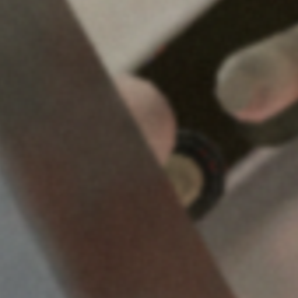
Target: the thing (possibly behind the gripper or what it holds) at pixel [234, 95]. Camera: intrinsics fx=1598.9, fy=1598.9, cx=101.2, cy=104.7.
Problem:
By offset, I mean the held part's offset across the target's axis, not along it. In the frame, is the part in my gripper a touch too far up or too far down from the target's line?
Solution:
down
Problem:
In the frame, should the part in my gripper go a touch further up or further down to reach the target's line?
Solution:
up
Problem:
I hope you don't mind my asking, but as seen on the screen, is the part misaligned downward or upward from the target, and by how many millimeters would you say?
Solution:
Downward, 2.7 mm
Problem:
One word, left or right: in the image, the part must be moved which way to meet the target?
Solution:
right
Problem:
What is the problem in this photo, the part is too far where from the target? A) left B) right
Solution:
A
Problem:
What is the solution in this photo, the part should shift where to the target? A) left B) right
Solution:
B
